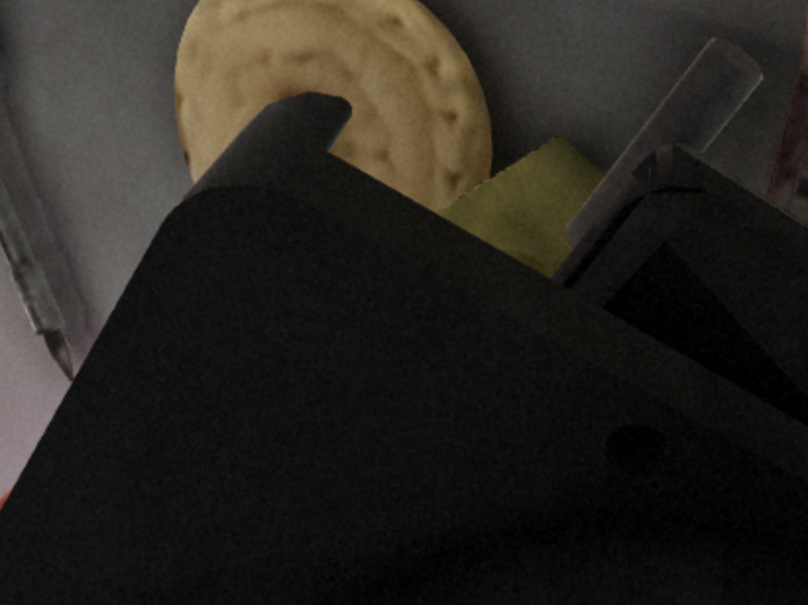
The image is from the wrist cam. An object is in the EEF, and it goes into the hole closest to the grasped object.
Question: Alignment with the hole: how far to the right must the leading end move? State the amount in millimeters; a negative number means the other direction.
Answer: -4.0
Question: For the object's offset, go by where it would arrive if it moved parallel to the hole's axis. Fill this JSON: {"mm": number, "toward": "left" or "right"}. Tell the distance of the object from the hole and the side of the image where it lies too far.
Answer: {"mm": 4.0, "toward": "right"}
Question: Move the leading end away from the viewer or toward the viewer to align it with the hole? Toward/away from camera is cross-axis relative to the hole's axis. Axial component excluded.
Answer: Toward
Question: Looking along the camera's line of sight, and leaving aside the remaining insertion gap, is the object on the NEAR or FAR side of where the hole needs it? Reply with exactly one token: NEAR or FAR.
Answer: FAR
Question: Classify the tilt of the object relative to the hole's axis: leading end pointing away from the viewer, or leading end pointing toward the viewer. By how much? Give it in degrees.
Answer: Toward, 1.3°
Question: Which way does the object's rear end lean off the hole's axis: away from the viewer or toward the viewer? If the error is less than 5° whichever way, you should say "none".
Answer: none
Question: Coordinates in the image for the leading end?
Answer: [585, 250]
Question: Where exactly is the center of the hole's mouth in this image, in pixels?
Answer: [527, 284]
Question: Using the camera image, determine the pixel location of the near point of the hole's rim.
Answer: [509, 305]
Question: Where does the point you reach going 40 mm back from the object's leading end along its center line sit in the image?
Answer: [721, 78]
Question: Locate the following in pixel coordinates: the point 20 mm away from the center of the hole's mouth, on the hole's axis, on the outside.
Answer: [592, 203]
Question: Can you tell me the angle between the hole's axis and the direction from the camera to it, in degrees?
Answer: 54.8°
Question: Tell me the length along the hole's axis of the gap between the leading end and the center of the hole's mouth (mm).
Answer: 7.3 mm
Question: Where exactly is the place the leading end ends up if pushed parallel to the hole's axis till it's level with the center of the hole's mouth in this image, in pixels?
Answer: [562, 278]
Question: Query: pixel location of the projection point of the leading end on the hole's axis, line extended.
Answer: [550, 256]
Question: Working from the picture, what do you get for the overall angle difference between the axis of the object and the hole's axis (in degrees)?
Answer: 1.5°
